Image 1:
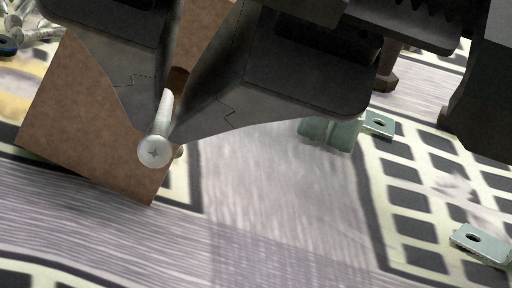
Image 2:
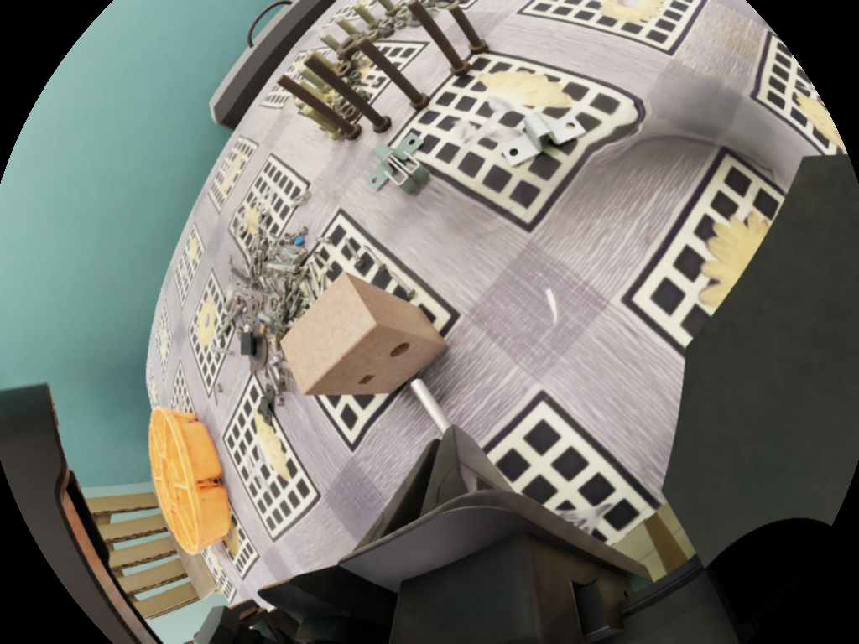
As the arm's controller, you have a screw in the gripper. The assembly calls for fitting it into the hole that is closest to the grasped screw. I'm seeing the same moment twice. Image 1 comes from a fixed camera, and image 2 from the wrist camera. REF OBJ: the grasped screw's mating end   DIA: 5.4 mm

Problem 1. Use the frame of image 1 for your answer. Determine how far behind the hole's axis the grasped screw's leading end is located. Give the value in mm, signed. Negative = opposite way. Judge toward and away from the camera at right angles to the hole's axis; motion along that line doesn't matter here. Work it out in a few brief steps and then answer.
Image 1: leading end at [163, 96], hole at [176, 82]
Image 2: leading end at [414, 381], hole at [400, 349]
Let g be the gap along the axis, d the offset away from image 1's camera, and s the offset to the right in image 1
s ≈ -1.9 mm
In image 1 it looks 4.7 mm out along the axis: 0.37 g + 0.93 d = 4.7
In image 2 it looks 14.1 mm out along the axis: 0.93 g + 0.33 d - 0.18 s = 14.1
Solving: g = 15.1 mm, d = -1.0 mm
=> -1.0
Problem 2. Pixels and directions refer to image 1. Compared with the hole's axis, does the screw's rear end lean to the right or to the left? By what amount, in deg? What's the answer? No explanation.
Right, 3°
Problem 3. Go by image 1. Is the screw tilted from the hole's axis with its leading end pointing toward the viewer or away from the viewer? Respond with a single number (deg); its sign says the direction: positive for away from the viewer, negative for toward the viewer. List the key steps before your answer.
Leading end at [163, 96]
30 mm back along its center line: [158, 130]
If it were straight, that would be at [149, 138]
The difference has a component of 9.9 px toward the viewer
At about 3.59 px/mm, that's 9.9 / 3.59 = 2.8 mm
Its rear end leans asin(2.8 / 30) = 5° that way, so its leading end points away from the viewer
=> 5
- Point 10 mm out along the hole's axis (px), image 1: [171, 95]
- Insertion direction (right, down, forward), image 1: [0.08, -0.38, 0.92]
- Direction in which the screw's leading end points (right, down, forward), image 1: [0.00, -0.31, 0.95]
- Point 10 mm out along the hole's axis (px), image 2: [412, 368]
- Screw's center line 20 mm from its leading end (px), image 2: [441, 422]
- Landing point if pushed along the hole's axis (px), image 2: [395, 352]
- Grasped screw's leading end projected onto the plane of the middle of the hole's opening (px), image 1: [170, 77]
